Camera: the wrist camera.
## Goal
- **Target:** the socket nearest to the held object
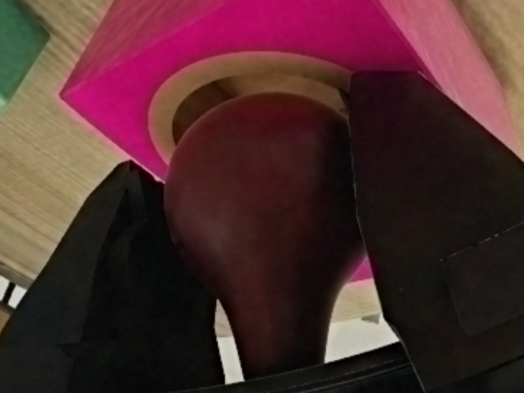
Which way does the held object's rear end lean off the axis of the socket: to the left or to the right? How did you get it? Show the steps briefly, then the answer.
Leading end at x=271, y=157
30 mm back along its center line: x=280, y=317
If it were straight, that would be at x=242, y=331
The difference has a component of 33.9 px to the right
At about 7.89 px/mm, that's 33.9 / 7.89 = 4.3 mm
Its rear end leans asin(4.3 / 30) = 8° that way, so its leading end points to the left
Final answer: right
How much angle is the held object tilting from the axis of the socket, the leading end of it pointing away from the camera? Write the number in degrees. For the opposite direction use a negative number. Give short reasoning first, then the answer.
If it were straight, the held object would be seen about 54° from end-on
It's seen about 43° from end-on
Its rear end leans 54 - 43 = 11° nearer to the camera, so its leading end points further from the camera
Final answer: 11
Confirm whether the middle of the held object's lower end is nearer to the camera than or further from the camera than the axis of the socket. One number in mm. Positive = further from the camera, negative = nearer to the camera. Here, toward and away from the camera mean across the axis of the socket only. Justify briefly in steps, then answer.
Leading end at x=271, y=157, socket at x=277, y=149
Gap along the axis ≈ 4.2 mm
Pushed straight in, it lands at x=274, y=138
Its miss has a component of 11.0 px nearer to the camera
Scale that way ≈ 3.46 px/mm
Offset = 11.0 / 3.46 = 3.2 mm
Final answer: -3.2
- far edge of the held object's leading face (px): x=265, y=214
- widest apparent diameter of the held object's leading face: 178 px
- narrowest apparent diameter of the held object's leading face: 128 px
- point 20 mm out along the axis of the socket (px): x=261, y=251
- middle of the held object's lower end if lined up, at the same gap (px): x=274, y=169
